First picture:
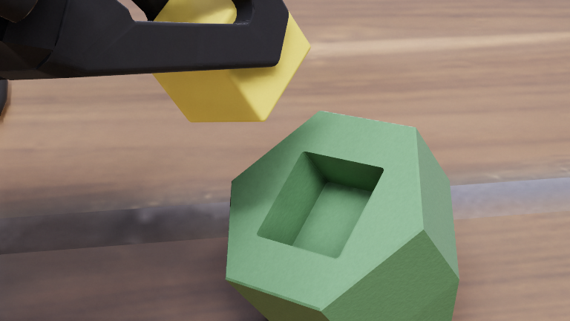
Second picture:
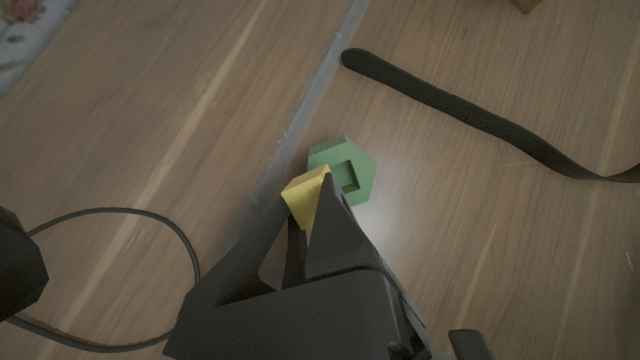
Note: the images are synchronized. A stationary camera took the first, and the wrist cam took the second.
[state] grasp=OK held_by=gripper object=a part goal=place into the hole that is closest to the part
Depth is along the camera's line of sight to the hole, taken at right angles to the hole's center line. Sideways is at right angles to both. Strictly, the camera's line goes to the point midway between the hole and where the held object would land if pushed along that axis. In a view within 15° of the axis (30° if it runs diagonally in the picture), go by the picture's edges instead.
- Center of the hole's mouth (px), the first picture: [319, 202]
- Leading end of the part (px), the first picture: [250, 85]
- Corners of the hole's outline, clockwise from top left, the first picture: [302, 150], [385, 168], [337, 259], [255, 235]
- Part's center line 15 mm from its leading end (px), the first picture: [220, 42]
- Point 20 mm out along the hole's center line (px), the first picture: [284, 160]
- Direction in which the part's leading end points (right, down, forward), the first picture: [0.48, 0.66, 0.58]
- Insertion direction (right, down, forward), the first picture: [0.45, 0.55, 0.70]
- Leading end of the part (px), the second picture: [318, 188]
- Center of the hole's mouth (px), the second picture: [339, 180]
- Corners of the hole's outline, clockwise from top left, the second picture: [317, 171], [350, 159], [360, 188], [329, 199]
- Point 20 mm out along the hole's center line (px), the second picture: [341, 190]
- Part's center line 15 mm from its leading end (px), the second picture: [314, 196]
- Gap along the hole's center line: 31.2 mm
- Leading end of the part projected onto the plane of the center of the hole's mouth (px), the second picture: [319, 171]
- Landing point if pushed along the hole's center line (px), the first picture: [305, 154]
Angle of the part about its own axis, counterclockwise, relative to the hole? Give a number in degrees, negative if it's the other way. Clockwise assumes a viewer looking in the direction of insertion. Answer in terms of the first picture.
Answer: 6
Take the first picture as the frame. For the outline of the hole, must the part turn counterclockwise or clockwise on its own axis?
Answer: Clockwise
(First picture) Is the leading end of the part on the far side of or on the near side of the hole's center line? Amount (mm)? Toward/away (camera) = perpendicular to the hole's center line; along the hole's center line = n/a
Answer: 17.2 mm to the far side
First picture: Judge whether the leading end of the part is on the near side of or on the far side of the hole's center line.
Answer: Far side
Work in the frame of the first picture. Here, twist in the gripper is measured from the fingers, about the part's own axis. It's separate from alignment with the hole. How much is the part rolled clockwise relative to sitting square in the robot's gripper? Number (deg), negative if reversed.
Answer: -1
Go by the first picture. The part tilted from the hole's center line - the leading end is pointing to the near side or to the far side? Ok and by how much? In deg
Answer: 9 deg to the near side
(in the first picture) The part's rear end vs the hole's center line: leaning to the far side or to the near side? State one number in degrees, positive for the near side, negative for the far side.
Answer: -9
